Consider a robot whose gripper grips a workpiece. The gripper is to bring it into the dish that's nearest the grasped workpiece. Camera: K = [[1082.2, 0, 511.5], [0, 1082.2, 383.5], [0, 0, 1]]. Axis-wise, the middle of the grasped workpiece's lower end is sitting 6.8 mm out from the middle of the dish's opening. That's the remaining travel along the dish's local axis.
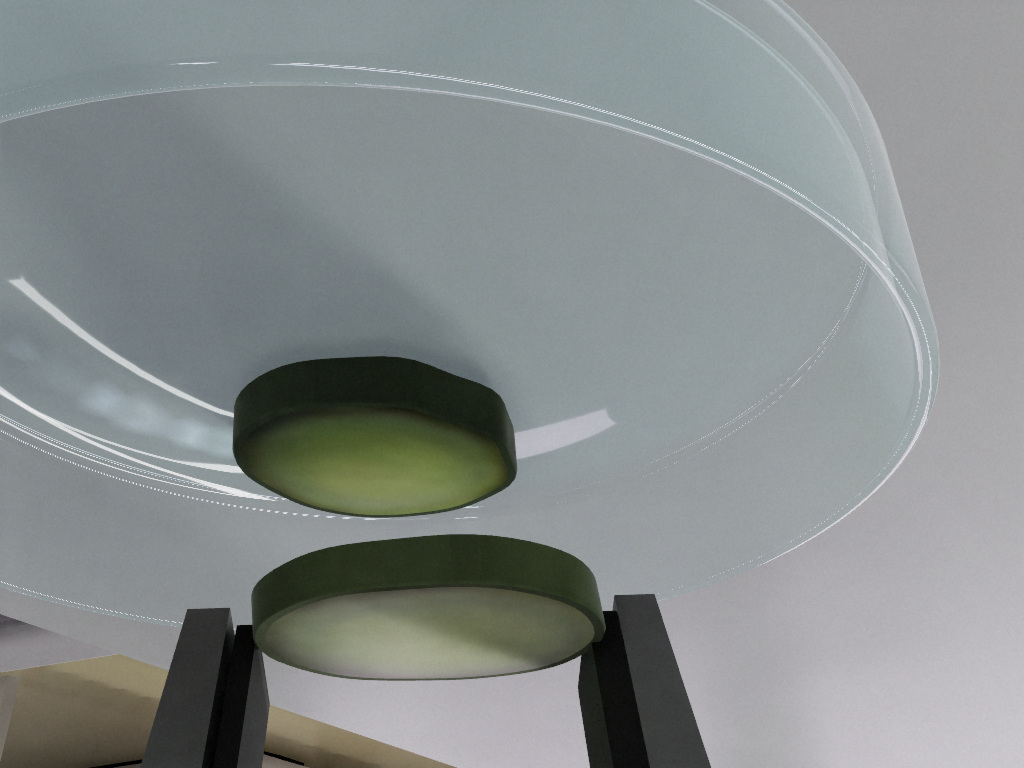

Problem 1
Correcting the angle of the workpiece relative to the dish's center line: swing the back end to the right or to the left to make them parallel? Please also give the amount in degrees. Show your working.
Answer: Leading end at [425, 597]
10 mm back along its center line: [426, 702]
If it were straight, that would be at [425, 702]
The difference has a component of 0.9 px to the right
At about 10.96 px/mm, that's 0.9 / 10.96 = 0.1 mm
Its back end leans asin(0.1 / 10) = 1° that way, so its leading end points to the left
=> Left, 1°
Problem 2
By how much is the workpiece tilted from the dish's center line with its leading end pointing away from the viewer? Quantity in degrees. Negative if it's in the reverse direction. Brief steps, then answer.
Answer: If it were straight, the workpiece would be seen about 71° from end-on
It's seen about 71° from end-on
Its back end leans 71 - 71 = 0°
=> 0
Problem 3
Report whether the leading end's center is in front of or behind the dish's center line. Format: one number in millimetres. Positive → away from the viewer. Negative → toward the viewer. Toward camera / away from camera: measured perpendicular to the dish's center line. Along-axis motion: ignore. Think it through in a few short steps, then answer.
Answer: Leading end at [425, 597], dish at [364, 479]
Gap along the axis ≈ 6.8 mm
Pushed straight in, it lands at [425, 530]
Its miss has a component of 51.5 px away from the viewer
Scale that way ≈ 4.27 px/mm
Offset = 51.5 / 4.27 = 12.1 mm
=> 12.1
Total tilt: 0°
